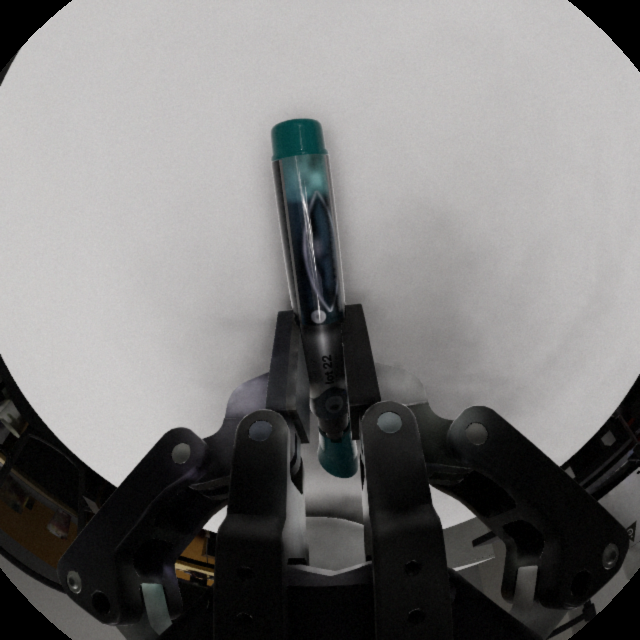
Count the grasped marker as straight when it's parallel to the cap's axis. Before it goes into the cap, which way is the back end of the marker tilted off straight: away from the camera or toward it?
The back end is tilted 3° away from the camera.
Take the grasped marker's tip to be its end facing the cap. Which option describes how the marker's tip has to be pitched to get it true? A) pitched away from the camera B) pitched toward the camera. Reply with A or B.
A
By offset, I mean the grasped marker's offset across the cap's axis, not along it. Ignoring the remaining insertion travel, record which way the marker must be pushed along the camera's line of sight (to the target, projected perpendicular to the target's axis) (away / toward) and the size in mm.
Away, 9.7 mm
